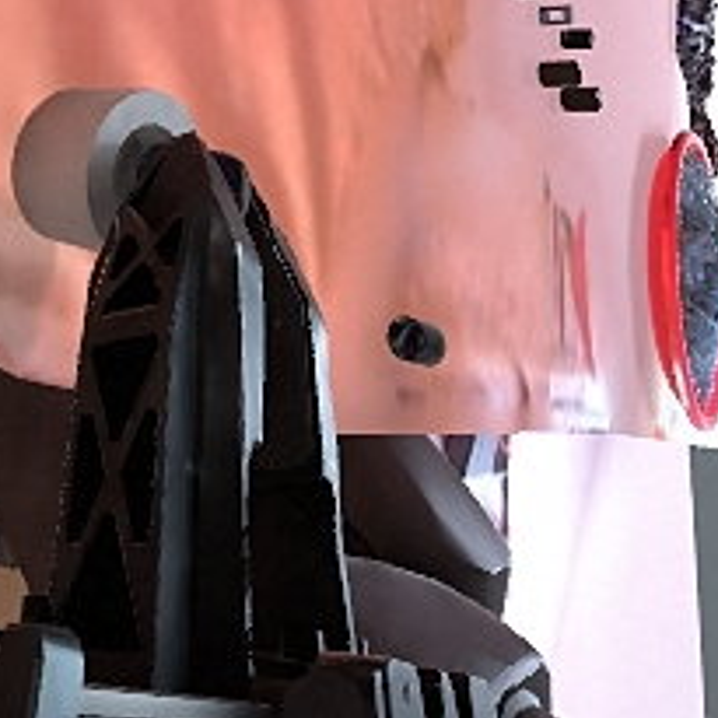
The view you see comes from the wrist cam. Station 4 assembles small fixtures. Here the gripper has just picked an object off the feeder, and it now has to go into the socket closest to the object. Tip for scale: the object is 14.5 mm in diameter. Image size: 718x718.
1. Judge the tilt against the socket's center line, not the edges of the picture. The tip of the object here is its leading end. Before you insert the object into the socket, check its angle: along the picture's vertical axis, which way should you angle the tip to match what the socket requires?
Down
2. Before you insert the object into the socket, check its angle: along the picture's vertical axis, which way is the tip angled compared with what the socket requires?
Up
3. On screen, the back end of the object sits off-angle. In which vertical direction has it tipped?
Down
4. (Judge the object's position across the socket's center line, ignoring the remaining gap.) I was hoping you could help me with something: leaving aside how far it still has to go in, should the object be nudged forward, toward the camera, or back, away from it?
forward
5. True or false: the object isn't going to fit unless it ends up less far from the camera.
True
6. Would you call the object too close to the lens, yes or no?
No
